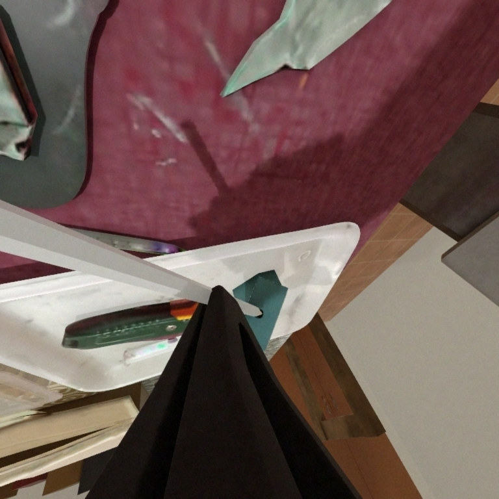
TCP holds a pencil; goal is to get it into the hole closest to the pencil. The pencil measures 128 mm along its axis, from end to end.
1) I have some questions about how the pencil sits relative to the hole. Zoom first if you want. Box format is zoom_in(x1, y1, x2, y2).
zoom_in(210, 260, 310, 360)
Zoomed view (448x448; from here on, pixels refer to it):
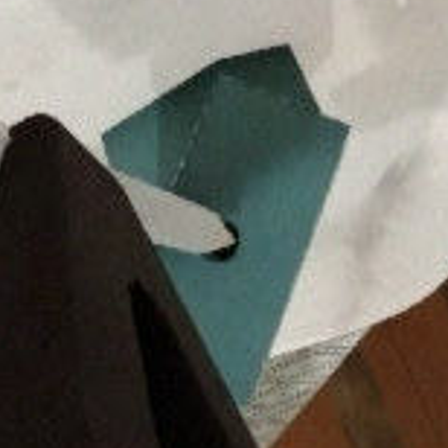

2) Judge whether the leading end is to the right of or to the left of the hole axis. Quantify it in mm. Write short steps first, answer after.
Leading end at (230, 240), hole at (217, 239)
Gap along the axis ≈ 3.5 mm
Pushed straight in, it lands at (232, 241)
Its miss has a component of 14.9 px to the right
Scale that way ≈ 6.33 px/mm
Offset = 14.9 / 6.33 = 2.4 mm
So: 2.4 mm right

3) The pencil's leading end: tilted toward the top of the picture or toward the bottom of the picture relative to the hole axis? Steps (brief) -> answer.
Leading end at (230, 240)
30 mm back along its center line: (162, 217)
If it were straight, that would be at (207, 233)
The difference has a component of 16.3 px toward the top of the picture
At about 8.61 px/mm, that's 16.3 / 8.61 = 1.9 mm
Its rear end leans asin(1.9 / 30) = 4° that way, so its leading end points toward the bottom of the picture
So: down

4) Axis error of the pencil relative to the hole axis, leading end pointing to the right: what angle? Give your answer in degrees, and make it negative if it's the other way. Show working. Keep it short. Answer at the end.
Leading end at (230, 240)
30 mm back along its center line: (162, 217)
If it were straight, that would be at (207, 233)
The difference has a component of 46.3 px to the left
At about 8.13 px/mm, that's 46.3 / 8.13 = 5.7 mm
Its rear end leans asin(5.7 / 30) = 11° that way, so its leading end points to the right
So: +11

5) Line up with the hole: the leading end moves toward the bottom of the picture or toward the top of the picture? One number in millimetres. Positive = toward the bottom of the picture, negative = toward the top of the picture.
-0.2
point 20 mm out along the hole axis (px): (201, 235)
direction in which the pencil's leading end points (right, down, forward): [0.33, 0.38, 0.86]
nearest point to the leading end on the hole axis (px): (215, 239)
